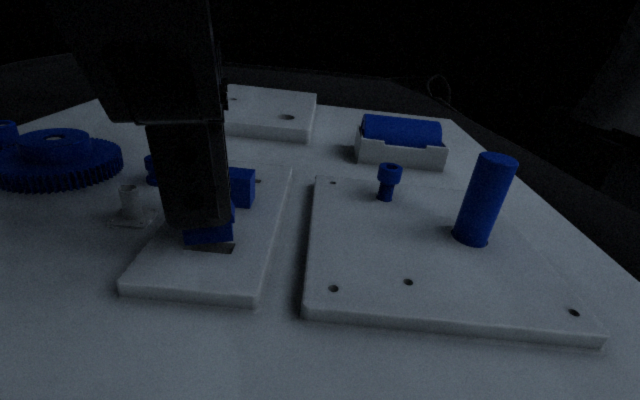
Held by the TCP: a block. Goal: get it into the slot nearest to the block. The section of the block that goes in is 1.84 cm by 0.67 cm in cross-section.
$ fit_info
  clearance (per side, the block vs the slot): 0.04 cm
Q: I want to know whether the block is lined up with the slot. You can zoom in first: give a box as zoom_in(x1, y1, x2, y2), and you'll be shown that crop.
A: zoom_in(160, 200, 260, 300)
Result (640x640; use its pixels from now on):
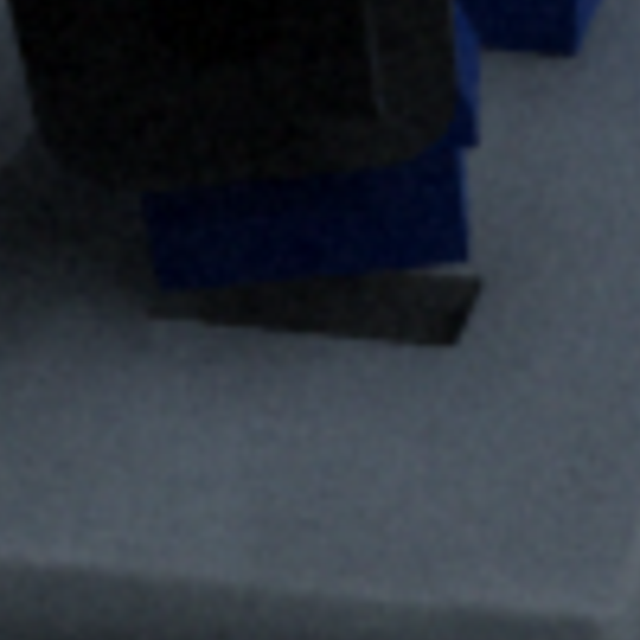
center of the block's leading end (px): [319, 246]
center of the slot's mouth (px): [317, 296]
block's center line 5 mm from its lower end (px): [309, 180]
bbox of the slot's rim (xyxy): [143, 248, 481, 345]
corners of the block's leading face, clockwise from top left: [171, 229], [470, 202], [469, 263], [158, 292]
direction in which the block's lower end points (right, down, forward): [-0.04, 0.87, 0.49]
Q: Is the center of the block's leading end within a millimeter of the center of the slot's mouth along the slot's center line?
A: no
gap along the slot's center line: 3.9 mm
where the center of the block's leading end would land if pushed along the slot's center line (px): [322, 296]
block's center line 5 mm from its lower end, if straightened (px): [315, 179]
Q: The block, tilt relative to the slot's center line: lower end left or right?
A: right
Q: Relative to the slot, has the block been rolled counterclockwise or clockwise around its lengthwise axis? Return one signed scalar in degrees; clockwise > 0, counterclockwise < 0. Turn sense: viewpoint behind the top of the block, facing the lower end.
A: -13
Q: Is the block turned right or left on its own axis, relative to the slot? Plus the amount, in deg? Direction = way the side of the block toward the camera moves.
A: right, 13°
